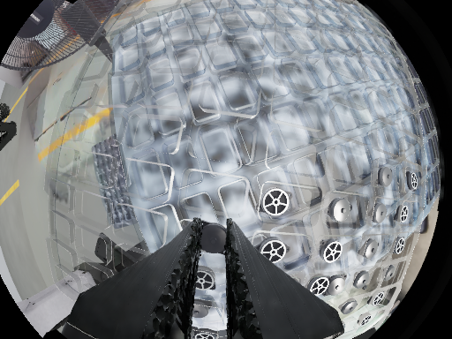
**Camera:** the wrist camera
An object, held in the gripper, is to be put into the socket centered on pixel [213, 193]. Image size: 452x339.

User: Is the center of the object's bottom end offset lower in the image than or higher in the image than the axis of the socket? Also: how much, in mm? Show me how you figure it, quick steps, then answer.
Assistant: Leading end at (213,237), socket at (213,193)
Gap along the axis ≈ 1.4 mm
Pushed straight in, it lands at (213,236)
Its miss has a component of 43.1 px toward the bottom of the picture
Scale that way ≈ 1.58 px/mm
Offset = 43.1 / 1.58 = 27.3 mm
Answer: lower, 27.3 mm
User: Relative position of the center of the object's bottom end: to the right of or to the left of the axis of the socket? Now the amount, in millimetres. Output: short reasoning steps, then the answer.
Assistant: Leading end at (213,237), socket at (213,193)
Gap along the axis ≈ 1.4 mm
Pushed straight in, it lands at (213,236)
Its miss has a component of 0.4 px left
Scale that way ≈ 1.62 px/mm
Offset = 0.4 / 1.62 = 0.2 mm
Answer: left, 0.2 mm
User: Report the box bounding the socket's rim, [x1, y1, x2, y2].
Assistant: [177, 166, 251, 219]
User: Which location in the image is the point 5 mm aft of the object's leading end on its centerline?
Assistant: (213,239)
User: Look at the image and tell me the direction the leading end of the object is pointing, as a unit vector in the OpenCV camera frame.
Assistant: [-0.05, 0.09, 0.99]
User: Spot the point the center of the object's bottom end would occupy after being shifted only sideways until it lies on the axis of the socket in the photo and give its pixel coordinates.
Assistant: (213,193)
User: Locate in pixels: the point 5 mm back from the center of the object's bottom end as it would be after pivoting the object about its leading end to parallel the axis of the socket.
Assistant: (212,239)
